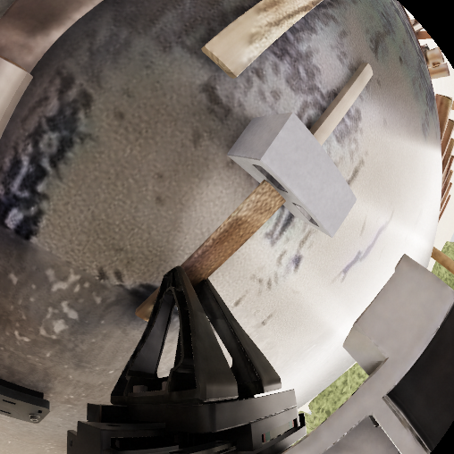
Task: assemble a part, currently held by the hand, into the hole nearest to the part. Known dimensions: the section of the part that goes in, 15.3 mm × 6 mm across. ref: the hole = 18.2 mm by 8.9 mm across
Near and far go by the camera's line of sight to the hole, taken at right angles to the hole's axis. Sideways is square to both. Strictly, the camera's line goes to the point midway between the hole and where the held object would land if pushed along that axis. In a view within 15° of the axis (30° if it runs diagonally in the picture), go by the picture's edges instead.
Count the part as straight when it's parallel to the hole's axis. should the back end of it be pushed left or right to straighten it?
right

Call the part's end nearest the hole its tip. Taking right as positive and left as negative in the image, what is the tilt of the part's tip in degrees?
8°

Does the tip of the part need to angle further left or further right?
Further left

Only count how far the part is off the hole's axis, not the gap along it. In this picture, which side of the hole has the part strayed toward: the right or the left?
It has strayed toward the right.

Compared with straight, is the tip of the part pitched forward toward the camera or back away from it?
The tip is pitched forward toward the camera.

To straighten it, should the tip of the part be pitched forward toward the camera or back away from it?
The tip should be pitched back away from the camera.
